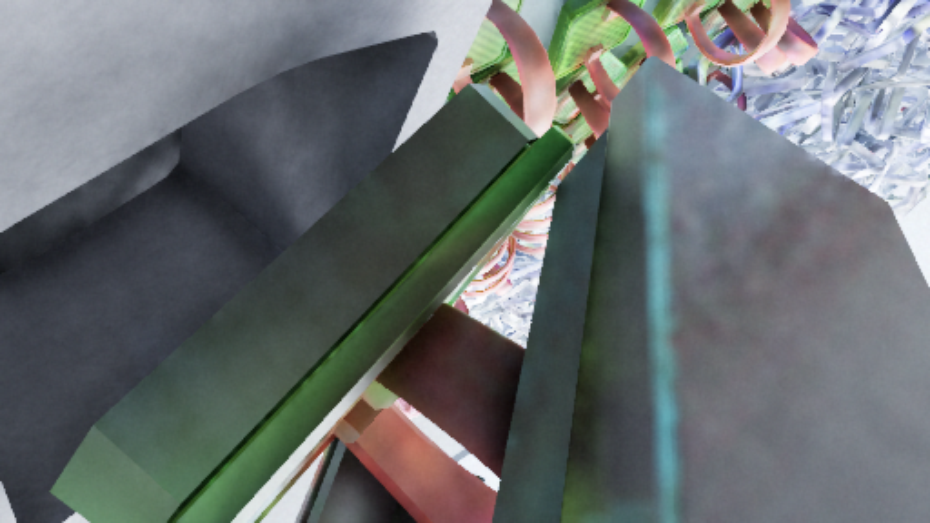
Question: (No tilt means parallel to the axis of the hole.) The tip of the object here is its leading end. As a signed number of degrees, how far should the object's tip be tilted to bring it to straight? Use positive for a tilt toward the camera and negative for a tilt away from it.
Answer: -4°

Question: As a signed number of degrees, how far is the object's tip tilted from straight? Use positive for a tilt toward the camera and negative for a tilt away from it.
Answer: +4°

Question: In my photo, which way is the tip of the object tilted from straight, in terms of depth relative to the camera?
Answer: Toward the camera

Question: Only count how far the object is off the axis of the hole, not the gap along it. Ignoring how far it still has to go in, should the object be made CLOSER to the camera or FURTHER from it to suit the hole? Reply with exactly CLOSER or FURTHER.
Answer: CLOSER

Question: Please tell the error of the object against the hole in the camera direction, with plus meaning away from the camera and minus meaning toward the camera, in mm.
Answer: +2 mm

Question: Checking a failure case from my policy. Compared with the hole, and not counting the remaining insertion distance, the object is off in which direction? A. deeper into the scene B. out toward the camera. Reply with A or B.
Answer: A

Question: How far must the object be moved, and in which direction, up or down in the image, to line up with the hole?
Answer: 3 mm down
